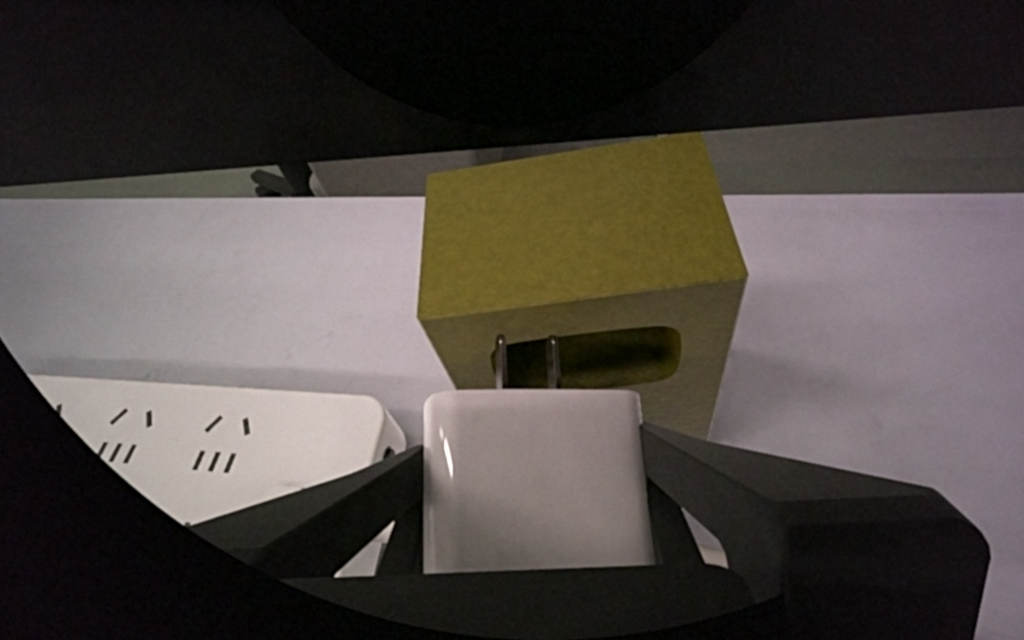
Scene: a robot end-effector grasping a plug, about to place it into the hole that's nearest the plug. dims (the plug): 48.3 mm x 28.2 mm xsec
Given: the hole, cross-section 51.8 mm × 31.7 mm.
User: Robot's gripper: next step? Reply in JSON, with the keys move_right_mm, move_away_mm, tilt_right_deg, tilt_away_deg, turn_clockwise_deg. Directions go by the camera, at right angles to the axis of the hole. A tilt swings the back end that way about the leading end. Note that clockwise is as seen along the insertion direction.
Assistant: {"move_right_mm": 14.7, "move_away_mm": 24.6, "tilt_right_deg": 1, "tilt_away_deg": -17, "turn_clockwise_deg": -21}

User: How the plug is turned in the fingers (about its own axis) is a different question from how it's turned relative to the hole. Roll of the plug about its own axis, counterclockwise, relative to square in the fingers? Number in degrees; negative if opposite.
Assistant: -16

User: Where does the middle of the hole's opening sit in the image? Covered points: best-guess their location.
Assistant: (586, 364)

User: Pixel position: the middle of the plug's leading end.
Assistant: (525, 335)

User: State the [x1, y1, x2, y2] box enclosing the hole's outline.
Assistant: [490, 326, 681, 395]

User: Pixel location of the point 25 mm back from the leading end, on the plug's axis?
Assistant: (531, 440)

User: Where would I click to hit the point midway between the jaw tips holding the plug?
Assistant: (532, 458)

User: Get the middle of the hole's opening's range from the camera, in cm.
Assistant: 16.6 cm

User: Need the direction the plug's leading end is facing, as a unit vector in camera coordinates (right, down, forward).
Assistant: [-0.04, -0.95, 0.31]

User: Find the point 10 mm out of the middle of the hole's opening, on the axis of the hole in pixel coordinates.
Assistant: (589, 396)

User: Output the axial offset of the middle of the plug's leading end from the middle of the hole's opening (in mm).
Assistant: 5

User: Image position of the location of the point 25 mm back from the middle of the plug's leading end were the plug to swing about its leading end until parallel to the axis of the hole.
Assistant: (531, 431)

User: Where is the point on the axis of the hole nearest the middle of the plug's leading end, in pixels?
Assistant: (587, 379)

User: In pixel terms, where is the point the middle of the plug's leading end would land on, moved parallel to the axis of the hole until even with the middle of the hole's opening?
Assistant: (525, 318)
